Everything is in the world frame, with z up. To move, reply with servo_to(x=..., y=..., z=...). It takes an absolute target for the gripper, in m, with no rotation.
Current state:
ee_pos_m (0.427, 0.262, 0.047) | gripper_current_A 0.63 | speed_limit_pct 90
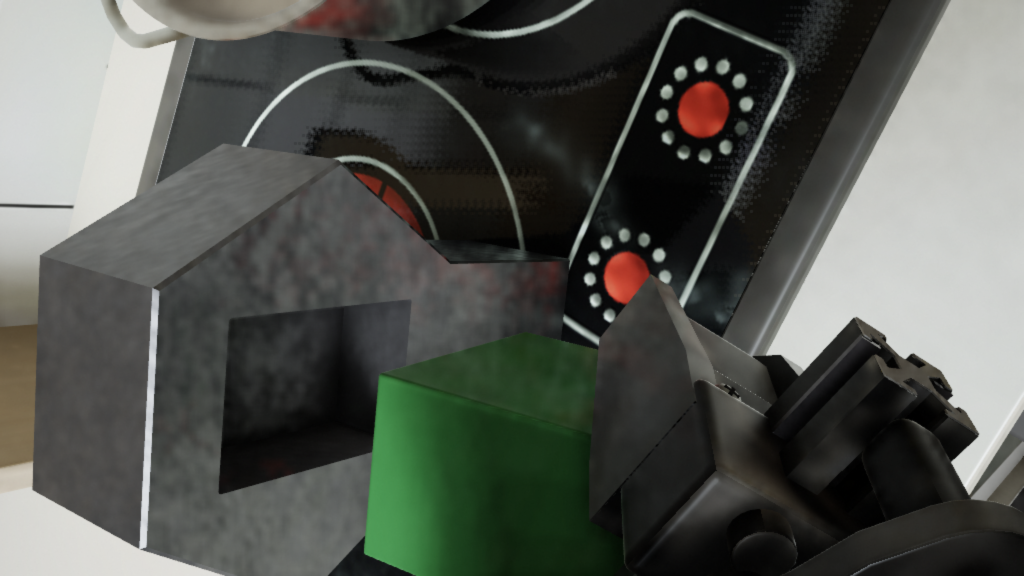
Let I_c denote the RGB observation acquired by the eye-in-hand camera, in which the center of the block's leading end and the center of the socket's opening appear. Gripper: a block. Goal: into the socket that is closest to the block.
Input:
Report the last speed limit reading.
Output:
90%
